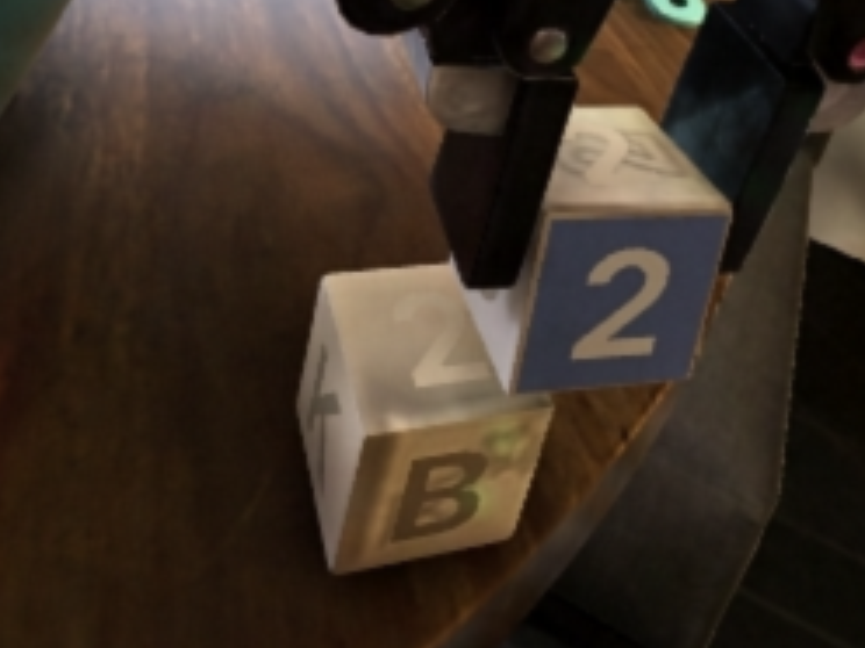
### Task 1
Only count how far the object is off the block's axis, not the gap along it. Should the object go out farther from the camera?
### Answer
No

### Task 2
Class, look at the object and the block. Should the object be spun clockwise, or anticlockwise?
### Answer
anticlockwise

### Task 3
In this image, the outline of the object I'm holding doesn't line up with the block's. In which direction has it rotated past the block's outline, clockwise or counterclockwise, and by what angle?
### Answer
Clockwise, 3.5°.

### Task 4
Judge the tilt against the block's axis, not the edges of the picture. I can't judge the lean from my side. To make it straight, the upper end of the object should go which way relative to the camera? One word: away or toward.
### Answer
toward

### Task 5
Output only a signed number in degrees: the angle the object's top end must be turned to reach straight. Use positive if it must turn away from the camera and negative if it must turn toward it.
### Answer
-6.8

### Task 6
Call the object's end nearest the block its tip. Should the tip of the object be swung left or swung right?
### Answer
It should be swung left.

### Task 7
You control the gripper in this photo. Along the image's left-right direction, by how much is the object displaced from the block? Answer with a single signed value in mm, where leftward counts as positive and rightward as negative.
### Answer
-18.1 mm
